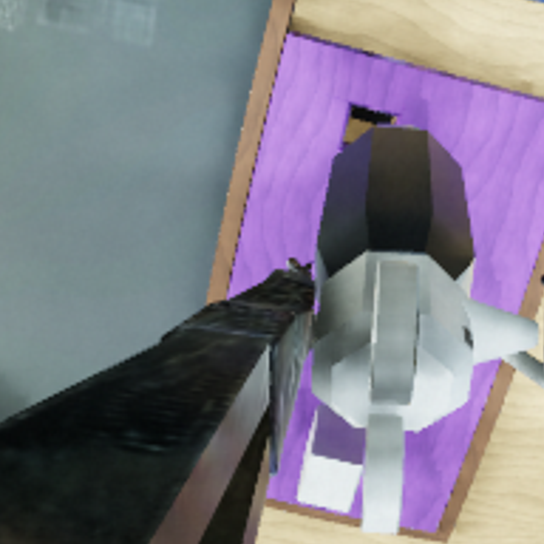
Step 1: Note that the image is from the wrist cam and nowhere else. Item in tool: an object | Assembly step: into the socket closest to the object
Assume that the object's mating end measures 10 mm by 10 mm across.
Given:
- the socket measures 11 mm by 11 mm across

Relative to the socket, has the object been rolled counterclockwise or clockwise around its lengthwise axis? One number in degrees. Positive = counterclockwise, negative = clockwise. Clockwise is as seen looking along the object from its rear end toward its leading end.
11
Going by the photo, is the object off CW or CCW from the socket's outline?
It's off 11° CCW.
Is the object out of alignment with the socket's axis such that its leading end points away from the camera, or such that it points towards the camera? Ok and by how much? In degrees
towards, 8°
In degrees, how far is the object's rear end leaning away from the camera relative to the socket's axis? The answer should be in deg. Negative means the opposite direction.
8
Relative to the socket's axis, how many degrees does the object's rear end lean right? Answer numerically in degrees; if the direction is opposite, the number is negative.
1
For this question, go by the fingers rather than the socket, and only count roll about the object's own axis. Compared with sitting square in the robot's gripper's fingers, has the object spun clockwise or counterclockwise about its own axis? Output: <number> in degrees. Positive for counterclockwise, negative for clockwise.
-1
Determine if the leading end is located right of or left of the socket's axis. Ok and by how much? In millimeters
right, 6.8 mm
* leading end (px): (397, 138)
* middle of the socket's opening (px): (368, 133)
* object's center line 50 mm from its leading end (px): (394, 252)
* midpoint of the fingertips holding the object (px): (429, 280)
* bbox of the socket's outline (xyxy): [338, 103, 398, 162]
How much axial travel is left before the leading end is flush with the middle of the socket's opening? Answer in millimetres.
Hard to tell at this size: probably 1 to 20 mm. A closer look would settle it.
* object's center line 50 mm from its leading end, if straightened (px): (392, 215)
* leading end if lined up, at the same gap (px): (367, 137)
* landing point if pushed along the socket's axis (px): (397, 134)
